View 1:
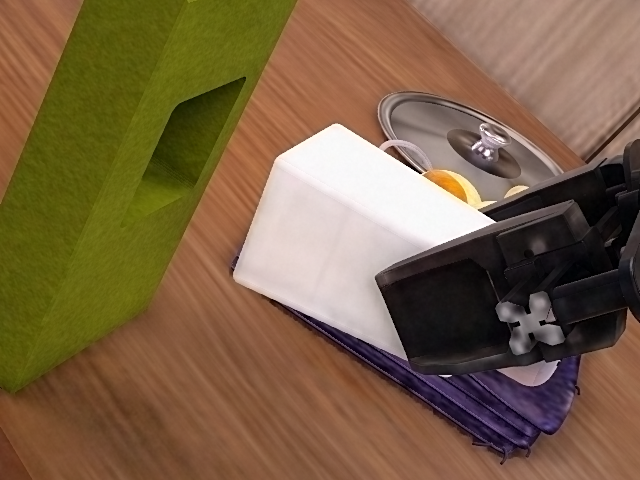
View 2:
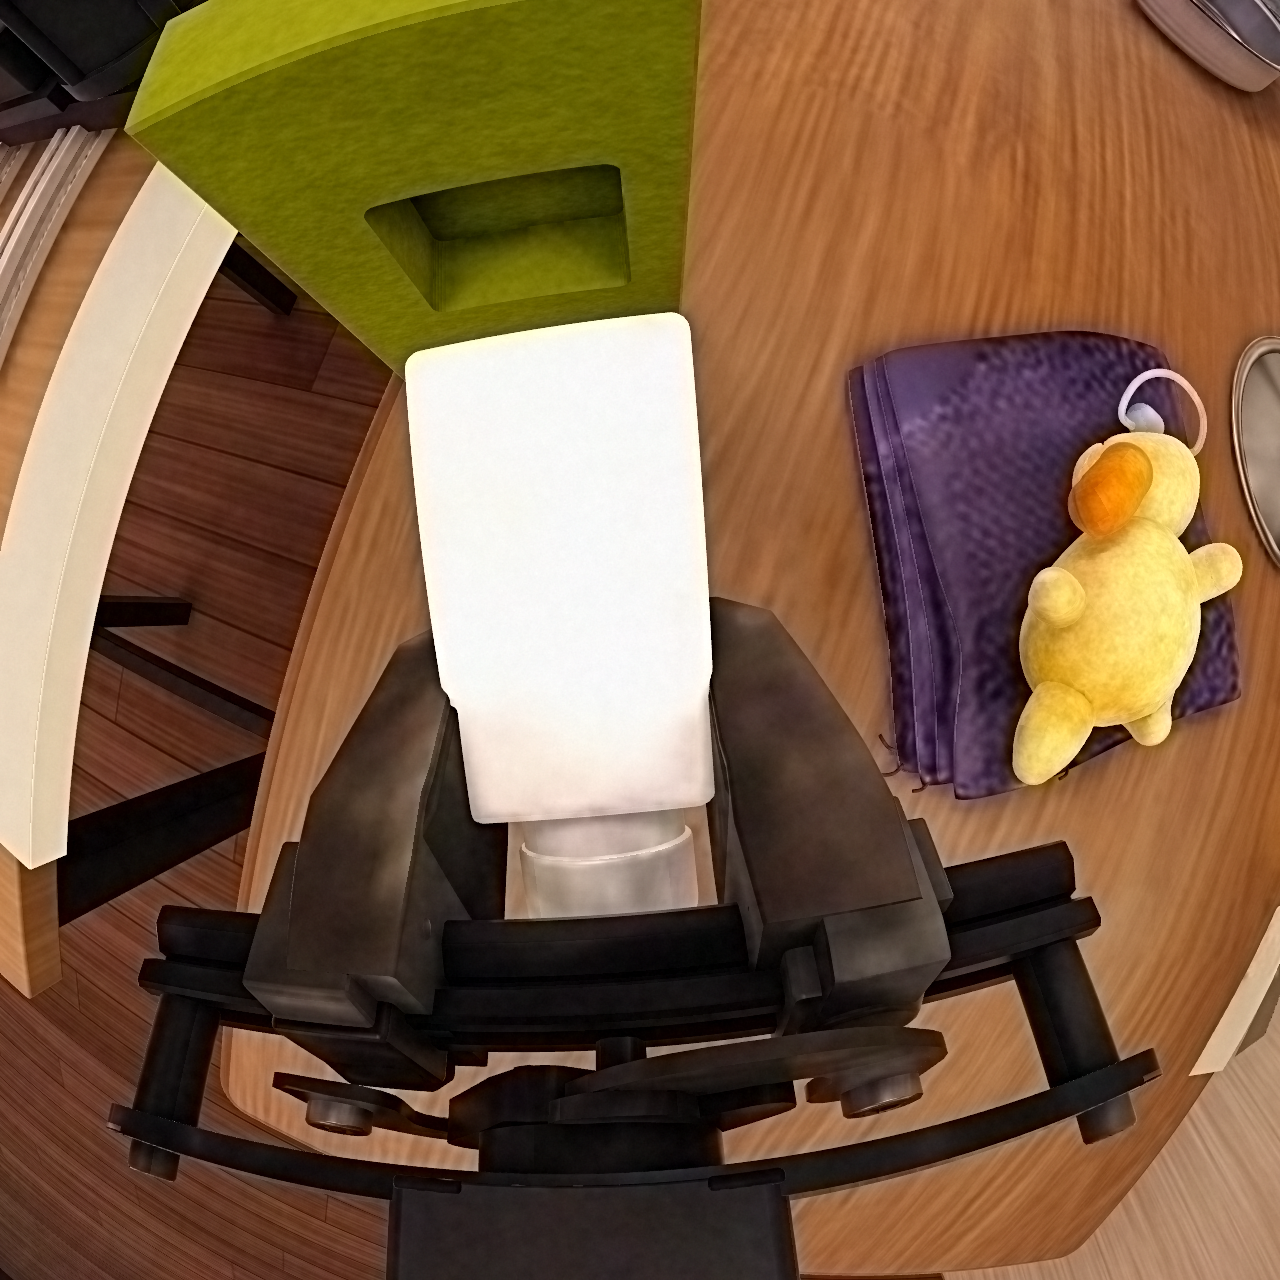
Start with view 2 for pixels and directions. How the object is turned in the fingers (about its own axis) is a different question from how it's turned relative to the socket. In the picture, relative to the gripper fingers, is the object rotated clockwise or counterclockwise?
It's rotated counterclockwise.
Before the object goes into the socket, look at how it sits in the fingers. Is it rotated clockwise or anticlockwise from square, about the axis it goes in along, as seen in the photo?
It's rotated anticlockwise from square.
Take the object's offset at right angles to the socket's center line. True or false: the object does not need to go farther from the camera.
False
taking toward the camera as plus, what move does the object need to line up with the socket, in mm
-2 mm
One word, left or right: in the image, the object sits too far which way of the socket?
right
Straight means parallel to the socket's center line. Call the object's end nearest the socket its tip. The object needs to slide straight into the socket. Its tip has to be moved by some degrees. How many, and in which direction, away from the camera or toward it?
6 degrees, toward the camera.
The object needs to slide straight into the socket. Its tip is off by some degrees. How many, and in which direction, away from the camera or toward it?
6 degrees, away from the camera.
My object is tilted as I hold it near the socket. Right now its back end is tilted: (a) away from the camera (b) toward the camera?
b
